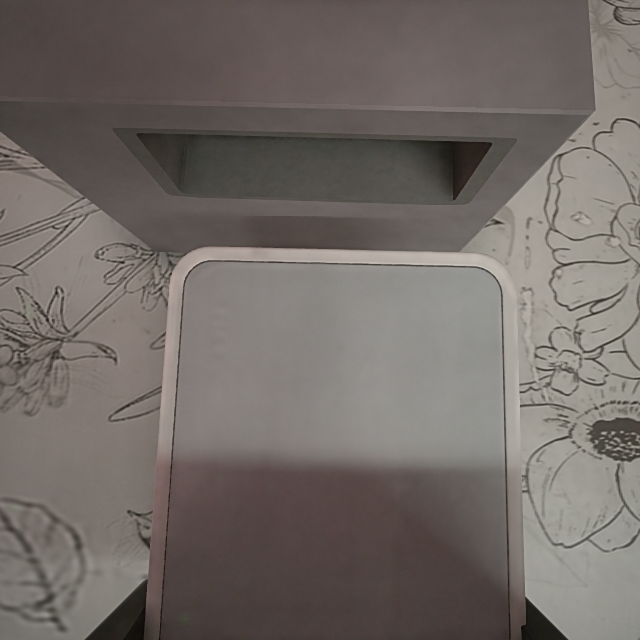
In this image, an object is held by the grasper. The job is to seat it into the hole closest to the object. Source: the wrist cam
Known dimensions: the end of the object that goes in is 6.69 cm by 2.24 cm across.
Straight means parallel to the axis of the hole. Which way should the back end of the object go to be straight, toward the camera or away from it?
Toward the camera, by 2°.
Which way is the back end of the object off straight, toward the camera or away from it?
Away from the camera, by 2°.
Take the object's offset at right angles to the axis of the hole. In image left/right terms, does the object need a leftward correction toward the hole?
Yes
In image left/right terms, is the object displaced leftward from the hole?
No
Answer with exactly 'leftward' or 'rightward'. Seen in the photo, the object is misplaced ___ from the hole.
rightward
